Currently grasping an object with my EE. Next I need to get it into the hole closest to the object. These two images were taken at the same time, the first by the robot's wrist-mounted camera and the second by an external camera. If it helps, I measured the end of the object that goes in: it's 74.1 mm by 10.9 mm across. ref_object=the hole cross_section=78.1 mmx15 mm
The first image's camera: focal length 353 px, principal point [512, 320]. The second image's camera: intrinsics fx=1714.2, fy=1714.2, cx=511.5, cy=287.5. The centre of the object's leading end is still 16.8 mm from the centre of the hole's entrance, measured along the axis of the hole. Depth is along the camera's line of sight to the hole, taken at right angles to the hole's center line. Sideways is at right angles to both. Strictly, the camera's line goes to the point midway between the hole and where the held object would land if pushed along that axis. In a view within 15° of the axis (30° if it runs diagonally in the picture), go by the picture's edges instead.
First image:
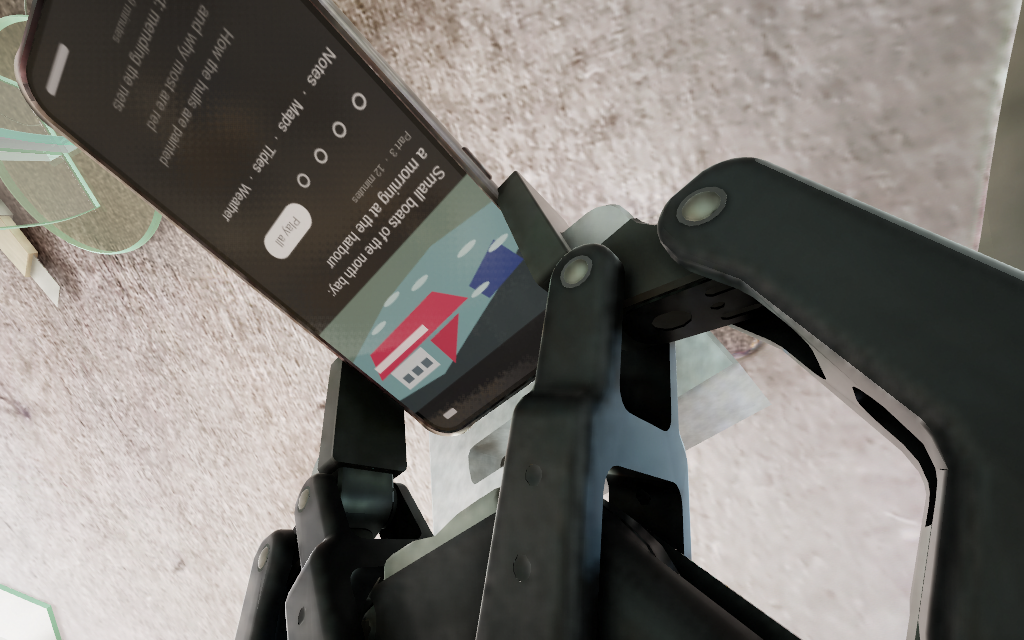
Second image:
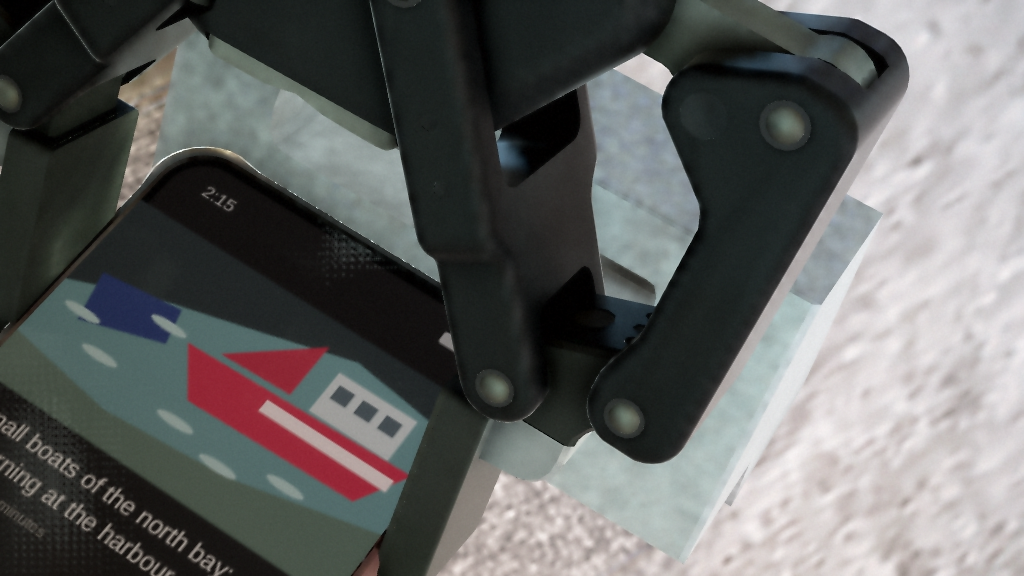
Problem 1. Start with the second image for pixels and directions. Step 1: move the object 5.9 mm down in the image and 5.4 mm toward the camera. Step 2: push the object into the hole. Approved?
No. Tilt the object's tail end 9 deg up in the image and 23 deg toward the camera, pivoting on its leading end. Then make that move, and guide it straight in.
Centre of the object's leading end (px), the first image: [525, 385]
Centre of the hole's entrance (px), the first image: [541, 417]
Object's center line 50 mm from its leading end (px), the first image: [408, 276]
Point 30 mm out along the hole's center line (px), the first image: [480, 391]
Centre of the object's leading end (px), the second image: [367, 241]
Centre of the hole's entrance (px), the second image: [455, 212]
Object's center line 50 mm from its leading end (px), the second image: [180, 461]
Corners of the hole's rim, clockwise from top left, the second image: [282, 73], [663, 289], [633, 354], [264, 142]
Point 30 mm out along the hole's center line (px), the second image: [368, 287]
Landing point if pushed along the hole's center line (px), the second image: [415, 201]
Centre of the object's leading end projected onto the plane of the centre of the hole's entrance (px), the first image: [555, 401]
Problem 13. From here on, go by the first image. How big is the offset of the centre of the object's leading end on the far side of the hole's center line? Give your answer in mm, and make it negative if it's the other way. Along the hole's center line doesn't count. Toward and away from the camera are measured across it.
-3.1
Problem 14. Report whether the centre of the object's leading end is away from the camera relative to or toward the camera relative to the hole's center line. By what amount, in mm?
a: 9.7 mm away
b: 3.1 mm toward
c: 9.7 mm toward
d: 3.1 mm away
b
